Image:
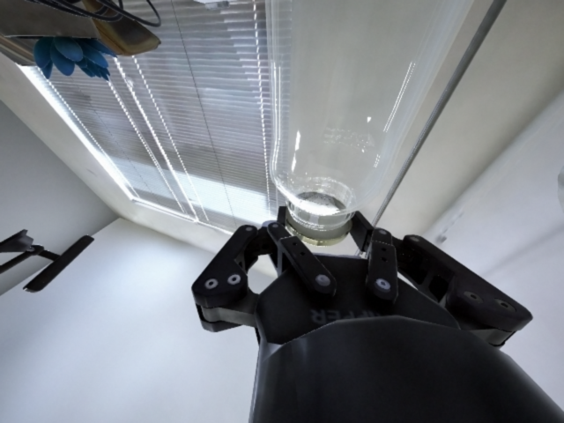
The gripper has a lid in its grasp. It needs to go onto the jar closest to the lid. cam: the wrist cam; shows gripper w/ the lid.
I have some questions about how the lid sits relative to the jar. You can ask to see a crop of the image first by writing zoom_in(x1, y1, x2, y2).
zoom_in(230, 150, 360, 280)
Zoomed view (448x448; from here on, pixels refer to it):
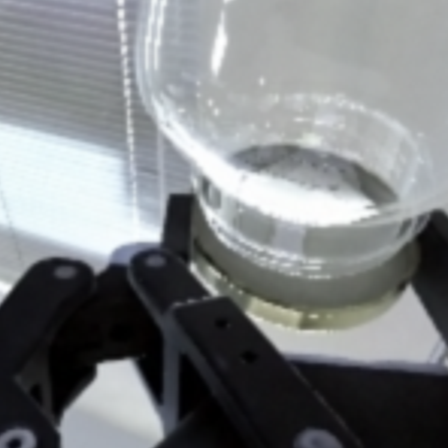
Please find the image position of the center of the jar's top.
(303, 198)
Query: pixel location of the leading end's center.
(302, 215)
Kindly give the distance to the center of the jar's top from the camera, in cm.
16.0 cm
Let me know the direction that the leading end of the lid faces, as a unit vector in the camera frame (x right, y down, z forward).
[0.07, -0.70, -0.71]
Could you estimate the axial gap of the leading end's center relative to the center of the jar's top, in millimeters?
6.1
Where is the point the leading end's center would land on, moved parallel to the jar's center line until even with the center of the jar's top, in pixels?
(306, 199)
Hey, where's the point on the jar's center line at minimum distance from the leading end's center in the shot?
(300, 214)
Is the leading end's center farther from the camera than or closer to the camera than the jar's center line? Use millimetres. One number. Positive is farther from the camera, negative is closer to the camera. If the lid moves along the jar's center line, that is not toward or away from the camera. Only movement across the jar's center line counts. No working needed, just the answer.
-0.2
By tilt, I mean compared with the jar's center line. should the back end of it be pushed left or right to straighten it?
right
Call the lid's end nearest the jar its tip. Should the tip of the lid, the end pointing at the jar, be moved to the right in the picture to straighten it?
No
